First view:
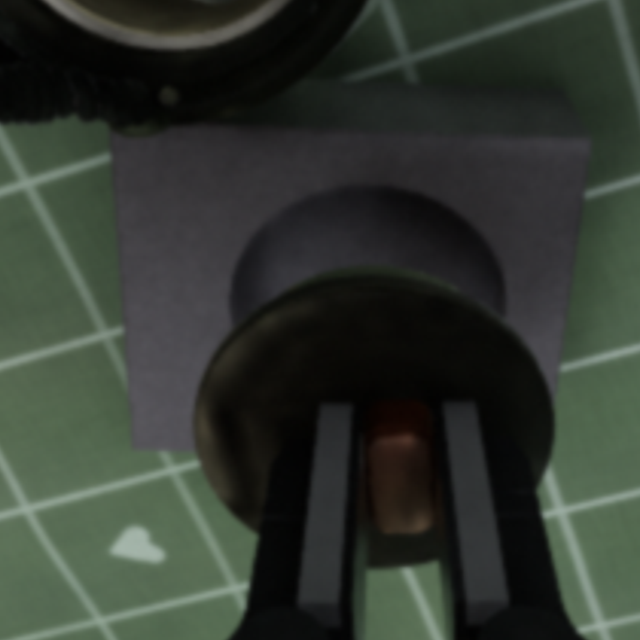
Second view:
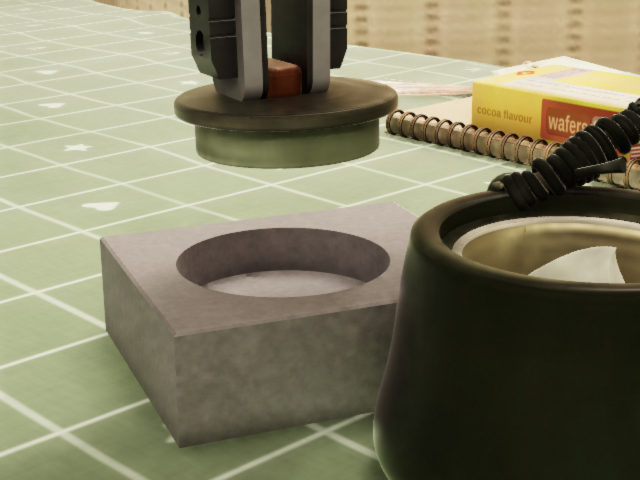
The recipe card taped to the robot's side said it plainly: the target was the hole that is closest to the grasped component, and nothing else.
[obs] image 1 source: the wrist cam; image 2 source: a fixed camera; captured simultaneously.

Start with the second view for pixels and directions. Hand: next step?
Move the grasped component 1.8 mm left and 7.7 mm to the far side. Then guide it straight in.
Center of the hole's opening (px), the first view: x=367, y=309
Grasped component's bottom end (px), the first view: x=372, y=382
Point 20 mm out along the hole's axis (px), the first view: x=366, y=367
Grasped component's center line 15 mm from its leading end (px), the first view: x=373, y=443
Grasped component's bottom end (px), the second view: x=288, y=147
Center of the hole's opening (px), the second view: x=283, y=259
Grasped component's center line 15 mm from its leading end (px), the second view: x=285, y=91
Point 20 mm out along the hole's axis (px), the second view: x=282, y=191
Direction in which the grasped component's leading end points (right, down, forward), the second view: [0.03, 0.96, 0.29]
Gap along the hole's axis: 34.4 mm
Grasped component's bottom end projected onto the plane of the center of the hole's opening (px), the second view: x=290, y=268
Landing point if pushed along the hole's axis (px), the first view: x=373, y=278
